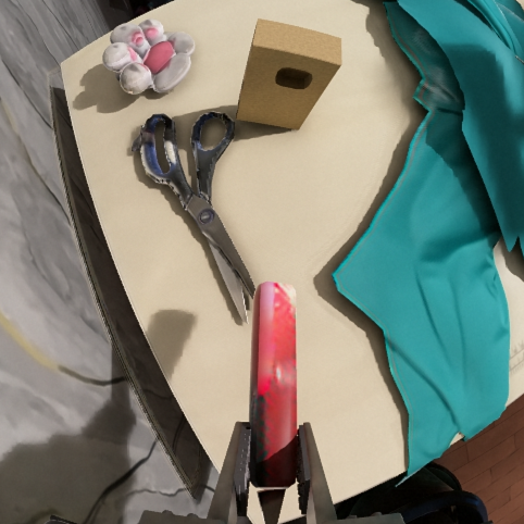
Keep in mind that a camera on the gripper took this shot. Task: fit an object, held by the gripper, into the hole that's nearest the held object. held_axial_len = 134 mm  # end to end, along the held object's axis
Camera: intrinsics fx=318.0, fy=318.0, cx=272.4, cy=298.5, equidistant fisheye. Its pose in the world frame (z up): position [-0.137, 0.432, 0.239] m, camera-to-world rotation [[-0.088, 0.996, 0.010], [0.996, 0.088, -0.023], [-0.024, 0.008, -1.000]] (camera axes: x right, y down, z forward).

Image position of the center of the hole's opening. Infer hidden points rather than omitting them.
(293, 79)
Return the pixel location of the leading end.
(274, 286)
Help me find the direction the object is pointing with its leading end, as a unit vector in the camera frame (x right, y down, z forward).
[0.01, -0.90, 0.43]
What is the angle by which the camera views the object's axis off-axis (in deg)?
63 degrees
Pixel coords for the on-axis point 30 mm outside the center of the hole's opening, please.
(290, 115)
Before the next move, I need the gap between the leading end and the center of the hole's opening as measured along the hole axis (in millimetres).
133.5 mm
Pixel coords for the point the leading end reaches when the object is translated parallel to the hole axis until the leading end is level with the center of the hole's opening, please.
(292, 81)
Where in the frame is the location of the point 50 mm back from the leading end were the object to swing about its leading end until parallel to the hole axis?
(266, 376)
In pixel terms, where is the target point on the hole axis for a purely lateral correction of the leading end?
(275, 286)
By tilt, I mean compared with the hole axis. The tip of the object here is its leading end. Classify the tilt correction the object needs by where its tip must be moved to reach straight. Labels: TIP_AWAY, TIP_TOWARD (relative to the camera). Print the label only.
TIP_TOWARD
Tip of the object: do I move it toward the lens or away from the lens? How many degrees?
Toward the lens, 26°
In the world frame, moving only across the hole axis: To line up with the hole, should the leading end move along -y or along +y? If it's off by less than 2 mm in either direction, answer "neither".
neither
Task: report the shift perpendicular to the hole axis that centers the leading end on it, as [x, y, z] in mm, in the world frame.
[0.0, 0.4, 3.2]
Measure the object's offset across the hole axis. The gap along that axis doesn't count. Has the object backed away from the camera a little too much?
Yes
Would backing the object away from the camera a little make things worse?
Yes
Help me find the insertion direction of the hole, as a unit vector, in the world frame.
[-1.00, 0.00, 0.00]
